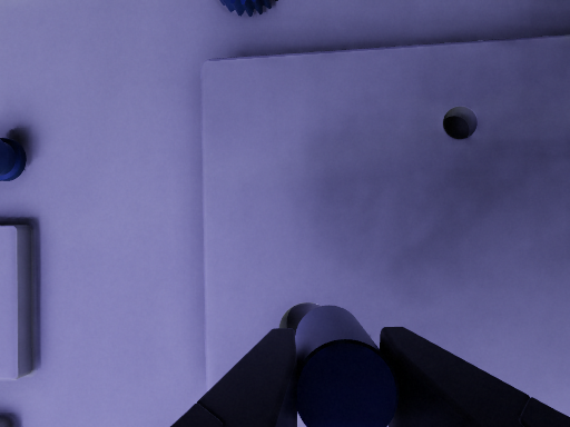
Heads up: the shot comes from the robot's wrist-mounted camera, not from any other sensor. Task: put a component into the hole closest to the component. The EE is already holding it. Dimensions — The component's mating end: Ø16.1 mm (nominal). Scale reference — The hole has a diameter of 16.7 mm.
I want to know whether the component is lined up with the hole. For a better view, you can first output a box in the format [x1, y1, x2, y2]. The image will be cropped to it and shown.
[240, 197, 470, 427]
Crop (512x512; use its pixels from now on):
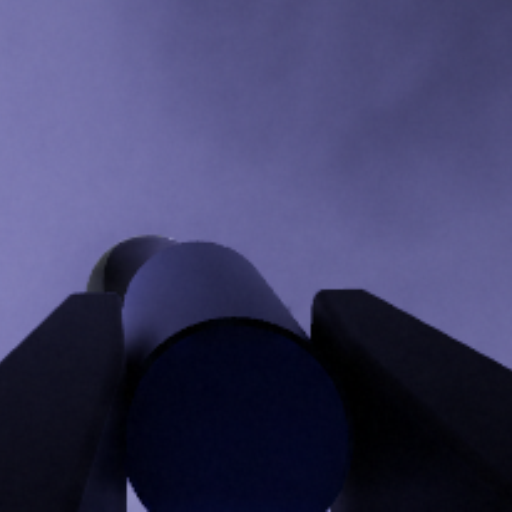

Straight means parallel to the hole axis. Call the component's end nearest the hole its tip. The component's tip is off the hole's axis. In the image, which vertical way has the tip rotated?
Down

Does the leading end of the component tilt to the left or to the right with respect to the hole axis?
left

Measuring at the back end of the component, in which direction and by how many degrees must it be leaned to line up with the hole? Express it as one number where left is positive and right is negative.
+8°

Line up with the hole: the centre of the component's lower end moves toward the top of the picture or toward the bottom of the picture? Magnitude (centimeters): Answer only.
down, 0.38 cm

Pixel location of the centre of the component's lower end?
(198, 316)

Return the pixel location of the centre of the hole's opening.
(150, 301)

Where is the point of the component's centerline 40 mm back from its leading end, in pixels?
(227, 404)

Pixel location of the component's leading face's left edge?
(122, 315)

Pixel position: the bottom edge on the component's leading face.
(198, 392)

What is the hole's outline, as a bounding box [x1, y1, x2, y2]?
[86, 237, 216, 365]

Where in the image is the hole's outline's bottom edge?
(150, 366)

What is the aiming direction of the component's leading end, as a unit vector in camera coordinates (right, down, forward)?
[0.02, 0.05, 1.00]

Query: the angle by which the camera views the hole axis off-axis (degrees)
12 degrees

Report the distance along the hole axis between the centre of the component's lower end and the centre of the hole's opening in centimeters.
Can't tell exactly when looking along the axis: roughly 2.60 to 4.40 cm. A side view would help.

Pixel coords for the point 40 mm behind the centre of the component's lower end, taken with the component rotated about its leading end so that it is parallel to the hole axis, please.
(153, 417)

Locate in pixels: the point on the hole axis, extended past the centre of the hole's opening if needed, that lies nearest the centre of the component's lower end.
(118, 348)

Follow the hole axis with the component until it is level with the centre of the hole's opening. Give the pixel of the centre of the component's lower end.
(217, 273)
